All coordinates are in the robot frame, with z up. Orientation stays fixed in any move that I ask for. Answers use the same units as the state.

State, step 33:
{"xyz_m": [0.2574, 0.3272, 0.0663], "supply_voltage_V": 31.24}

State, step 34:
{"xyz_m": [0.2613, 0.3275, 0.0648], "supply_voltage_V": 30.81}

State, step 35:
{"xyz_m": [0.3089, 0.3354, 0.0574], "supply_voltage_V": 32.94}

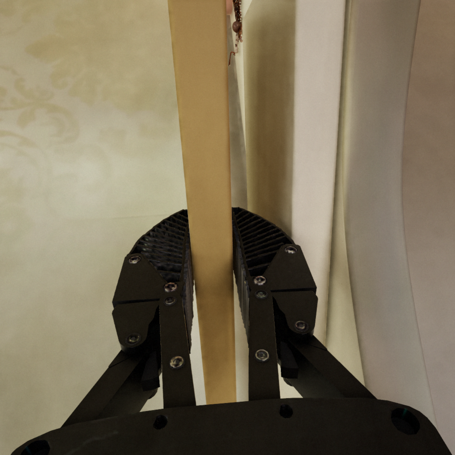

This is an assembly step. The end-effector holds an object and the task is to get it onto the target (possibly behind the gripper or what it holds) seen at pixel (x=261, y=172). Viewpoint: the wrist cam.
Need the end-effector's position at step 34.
[0.2613, 0.3275, 0.0648]
